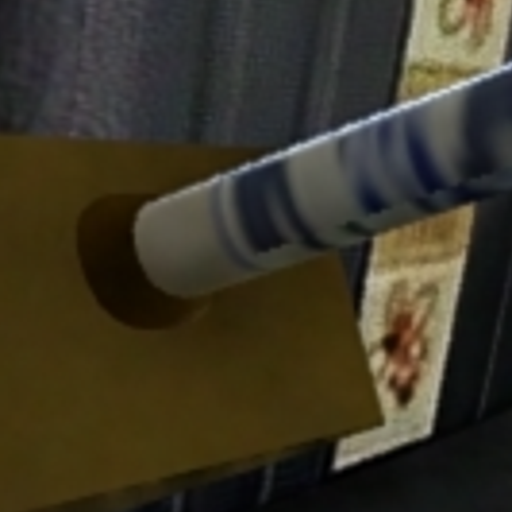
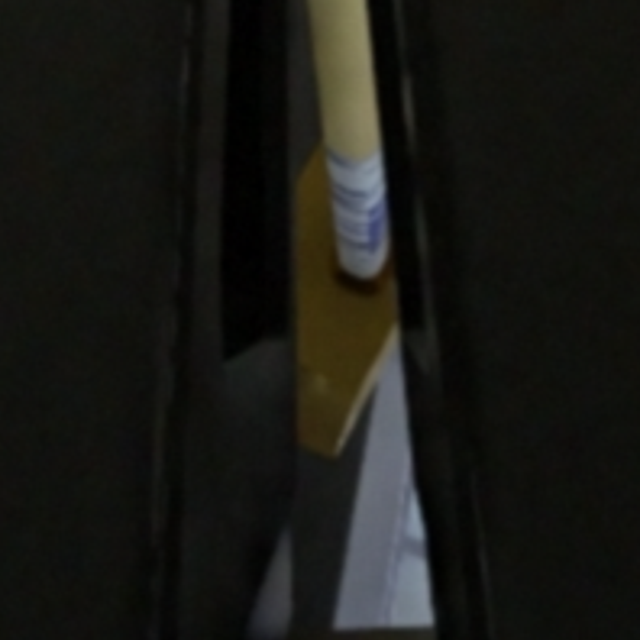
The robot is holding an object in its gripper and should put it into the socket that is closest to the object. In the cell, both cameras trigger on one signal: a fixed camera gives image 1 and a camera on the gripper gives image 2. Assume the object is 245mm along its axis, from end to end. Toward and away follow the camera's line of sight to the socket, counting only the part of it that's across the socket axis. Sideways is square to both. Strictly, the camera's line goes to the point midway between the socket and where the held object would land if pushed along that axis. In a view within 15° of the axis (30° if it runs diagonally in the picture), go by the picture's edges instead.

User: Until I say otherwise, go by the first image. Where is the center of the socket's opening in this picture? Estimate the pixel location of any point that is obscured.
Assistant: (148, 260)
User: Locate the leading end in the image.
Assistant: (171, 251)
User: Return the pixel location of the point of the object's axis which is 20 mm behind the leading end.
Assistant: (414, 163)
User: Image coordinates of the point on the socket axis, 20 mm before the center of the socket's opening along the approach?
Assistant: (356, 160)
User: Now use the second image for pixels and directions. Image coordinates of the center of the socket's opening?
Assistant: (362, 261)
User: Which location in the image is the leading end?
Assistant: (362, 254)
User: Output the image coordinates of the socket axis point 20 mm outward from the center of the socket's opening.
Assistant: (372, 221)
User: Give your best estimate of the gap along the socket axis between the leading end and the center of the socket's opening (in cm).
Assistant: 0.26 cm
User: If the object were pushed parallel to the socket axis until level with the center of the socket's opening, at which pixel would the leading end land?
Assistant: (361, 259)
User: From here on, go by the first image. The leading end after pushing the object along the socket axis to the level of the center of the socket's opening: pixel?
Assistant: (146, 263)
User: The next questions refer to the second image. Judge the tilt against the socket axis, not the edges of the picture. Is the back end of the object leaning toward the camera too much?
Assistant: Yes
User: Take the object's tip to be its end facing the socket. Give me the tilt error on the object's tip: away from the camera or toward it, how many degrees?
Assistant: Away from the camera, 5.7°
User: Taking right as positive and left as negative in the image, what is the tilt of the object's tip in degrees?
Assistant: 3.8°
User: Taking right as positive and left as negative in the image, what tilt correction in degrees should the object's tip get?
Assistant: -3.8°
